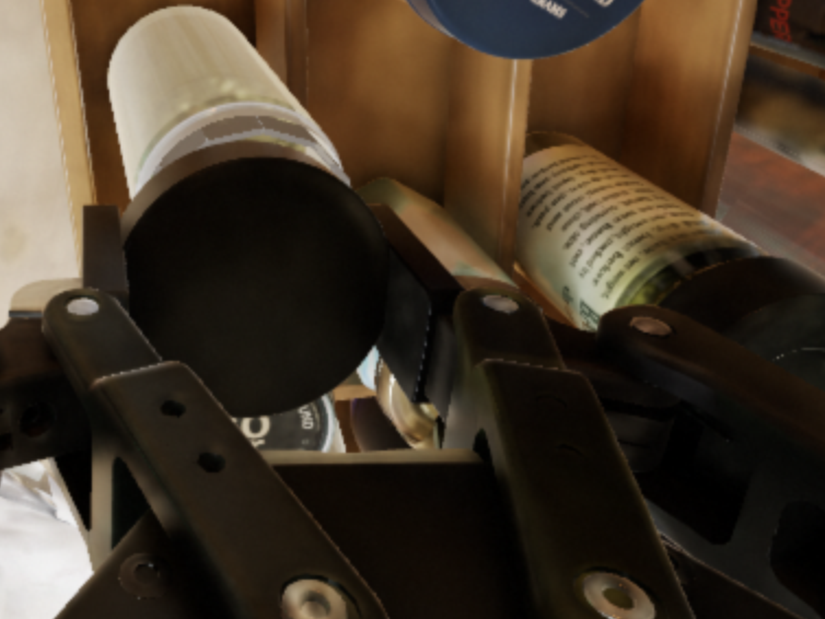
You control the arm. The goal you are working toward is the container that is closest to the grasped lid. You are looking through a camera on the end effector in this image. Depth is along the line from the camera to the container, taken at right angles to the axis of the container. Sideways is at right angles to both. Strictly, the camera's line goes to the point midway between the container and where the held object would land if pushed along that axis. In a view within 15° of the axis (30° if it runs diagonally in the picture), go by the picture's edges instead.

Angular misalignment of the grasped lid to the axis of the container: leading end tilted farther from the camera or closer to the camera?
Farther
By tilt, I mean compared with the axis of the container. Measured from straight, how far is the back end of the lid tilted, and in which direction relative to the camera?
8°, toward the camera
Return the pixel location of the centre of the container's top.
(251, 225)
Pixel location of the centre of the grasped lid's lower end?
(239, 267)
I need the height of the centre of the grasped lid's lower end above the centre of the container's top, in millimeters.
15.6
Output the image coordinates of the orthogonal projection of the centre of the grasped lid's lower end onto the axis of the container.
(269, 264)
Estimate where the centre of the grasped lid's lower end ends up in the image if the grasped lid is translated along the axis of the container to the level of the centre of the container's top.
(223, 227)
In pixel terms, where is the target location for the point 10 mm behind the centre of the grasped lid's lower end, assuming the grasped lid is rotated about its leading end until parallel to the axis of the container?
(250, 296)
